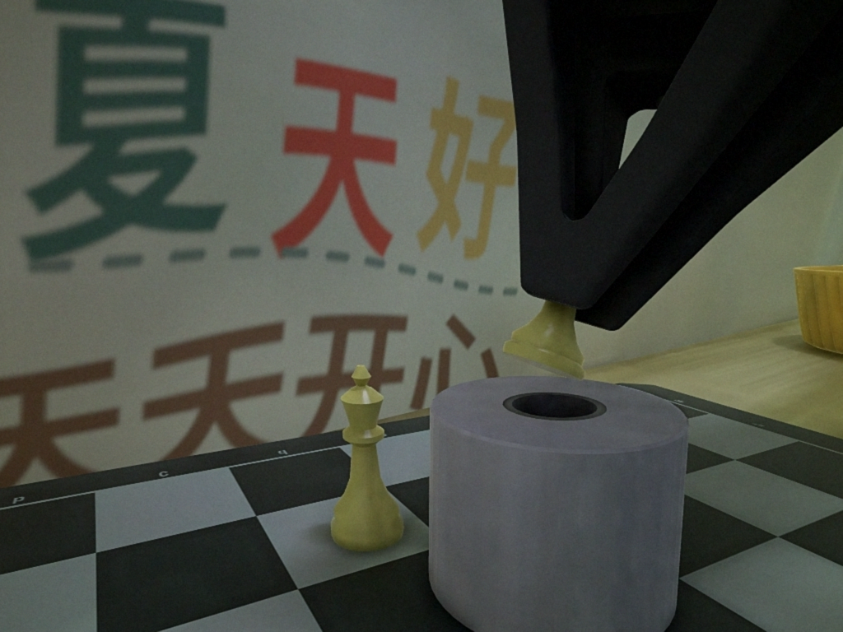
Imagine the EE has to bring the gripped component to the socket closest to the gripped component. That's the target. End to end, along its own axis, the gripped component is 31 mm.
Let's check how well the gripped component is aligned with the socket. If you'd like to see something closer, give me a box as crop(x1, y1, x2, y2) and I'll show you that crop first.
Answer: crop(430, 220, 660, 450)
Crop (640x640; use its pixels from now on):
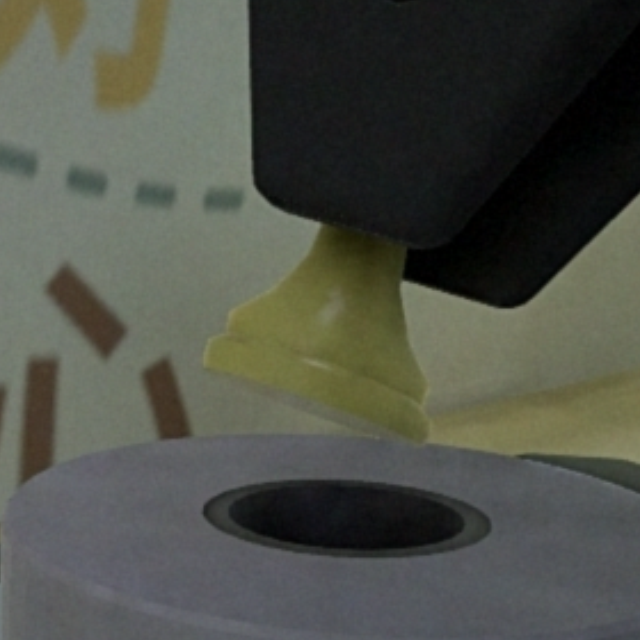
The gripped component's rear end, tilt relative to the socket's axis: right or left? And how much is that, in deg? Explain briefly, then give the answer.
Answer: Bottom at (310, 407)
10 mm back along its center line: (357, 276)
If it were straight, that would be at (315, 268)
The difference has a component of 41.9 px right
At about 14.38 px/mm, that's 41.9 / 14.38 = 2.9 mm
Its rear end leans asin(2.9 / 10) = 17° that way, so its bottom points left
Answer: 17 degrees right
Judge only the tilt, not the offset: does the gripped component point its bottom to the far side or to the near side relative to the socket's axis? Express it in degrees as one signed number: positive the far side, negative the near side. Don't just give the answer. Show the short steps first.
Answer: If it were straight, the gripped component would be seen about 77° from end-on
It's seen about 94° from end-on
Its rear end leans 94 - 77 = 17° to the far side, so its bottom points to the near side
Answer: -17
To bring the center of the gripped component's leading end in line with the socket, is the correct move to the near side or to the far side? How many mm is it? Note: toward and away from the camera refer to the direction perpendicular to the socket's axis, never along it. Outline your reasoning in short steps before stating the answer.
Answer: Bottom at (310, 407), socket at (345, 515)
Gap along the axis ≈ 9.5 mm
Pushed straight in, it lands at (306, 535)
Its miss has a component of 22.6 px to the near side
Scale that way ≈ 3.93 px/mm
Offset = 22.6 / 3.93 = 5.8 mm
Answer: 5.8 mm to the far side
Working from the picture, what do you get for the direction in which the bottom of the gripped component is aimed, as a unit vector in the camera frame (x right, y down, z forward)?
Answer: [-0.35, 0.93, -0.08]
